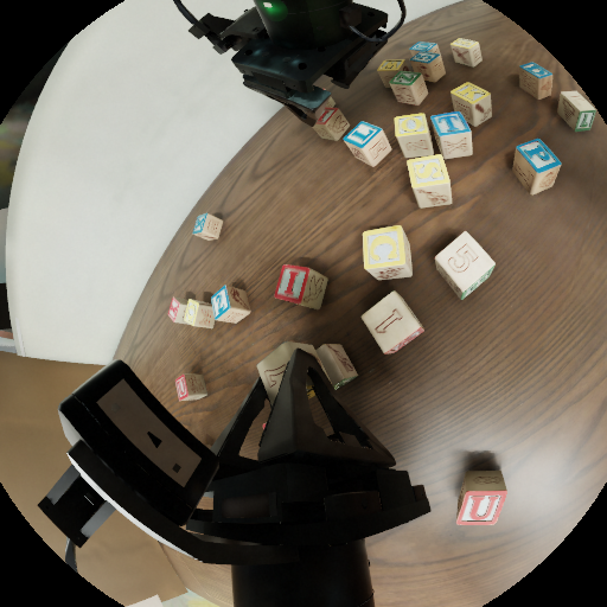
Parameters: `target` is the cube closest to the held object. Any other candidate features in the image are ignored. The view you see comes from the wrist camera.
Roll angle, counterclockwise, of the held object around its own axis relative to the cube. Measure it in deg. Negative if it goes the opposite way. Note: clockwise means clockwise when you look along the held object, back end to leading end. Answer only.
1.8
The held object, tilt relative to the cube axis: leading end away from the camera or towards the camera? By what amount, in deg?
towards, 2.6°
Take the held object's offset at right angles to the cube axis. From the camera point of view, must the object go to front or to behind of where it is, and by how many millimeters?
To front, 2 mm
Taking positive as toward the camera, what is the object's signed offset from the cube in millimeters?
-2 mm
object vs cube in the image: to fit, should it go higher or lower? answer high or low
high
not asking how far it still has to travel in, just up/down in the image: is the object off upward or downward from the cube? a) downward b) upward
a
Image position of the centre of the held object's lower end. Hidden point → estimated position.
[307, 375]
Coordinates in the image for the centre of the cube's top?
[318, 371]
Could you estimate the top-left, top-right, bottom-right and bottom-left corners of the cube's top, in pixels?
[295, 363], [323, 343], [343, 380], [312, 398]
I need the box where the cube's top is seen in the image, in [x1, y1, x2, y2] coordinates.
[295, 343, 343, 398]
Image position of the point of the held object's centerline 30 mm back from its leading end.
[277, 375]
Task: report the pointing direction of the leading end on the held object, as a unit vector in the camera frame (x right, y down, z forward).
[0.60, 0.22, 0.77]
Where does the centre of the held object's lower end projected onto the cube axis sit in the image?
[309, 372]
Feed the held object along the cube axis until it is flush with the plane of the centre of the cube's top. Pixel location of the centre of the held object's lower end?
[316, 373]
